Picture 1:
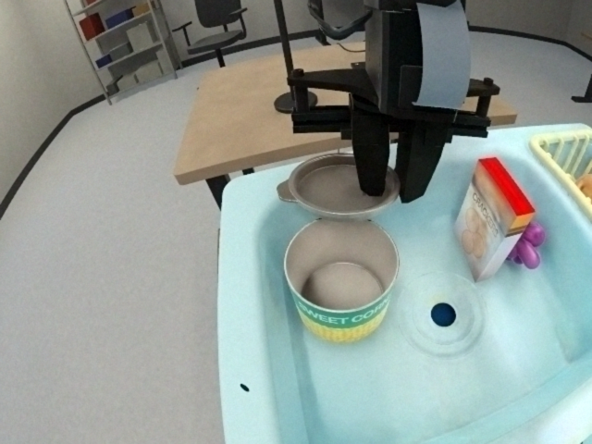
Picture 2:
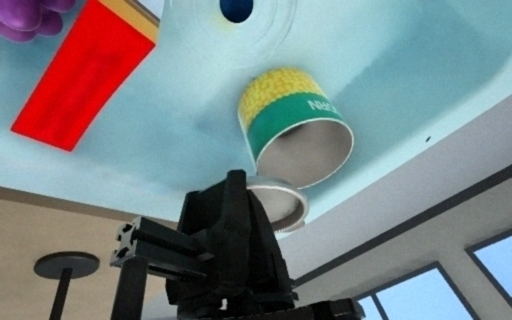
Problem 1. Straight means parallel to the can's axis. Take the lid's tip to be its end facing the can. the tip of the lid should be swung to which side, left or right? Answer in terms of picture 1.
right
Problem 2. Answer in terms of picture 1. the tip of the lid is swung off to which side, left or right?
left
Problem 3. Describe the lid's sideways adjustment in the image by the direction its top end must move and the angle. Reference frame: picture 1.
Left, 3°
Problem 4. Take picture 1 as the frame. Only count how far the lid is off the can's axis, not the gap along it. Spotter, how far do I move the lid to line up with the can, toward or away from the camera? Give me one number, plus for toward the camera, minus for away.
+38 mm
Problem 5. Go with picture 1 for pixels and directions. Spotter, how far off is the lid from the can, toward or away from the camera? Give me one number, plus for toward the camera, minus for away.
-38 mm
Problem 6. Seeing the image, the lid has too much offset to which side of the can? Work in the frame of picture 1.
The right
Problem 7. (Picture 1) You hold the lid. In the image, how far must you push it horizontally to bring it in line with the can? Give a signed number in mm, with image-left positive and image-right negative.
+3 mm
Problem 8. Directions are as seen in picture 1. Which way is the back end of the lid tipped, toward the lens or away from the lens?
Away from the lens
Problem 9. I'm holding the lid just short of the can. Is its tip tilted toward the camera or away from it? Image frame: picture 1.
Toward the camera.
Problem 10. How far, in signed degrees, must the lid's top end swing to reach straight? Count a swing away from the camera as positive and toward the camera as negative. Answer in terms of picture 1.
-9°
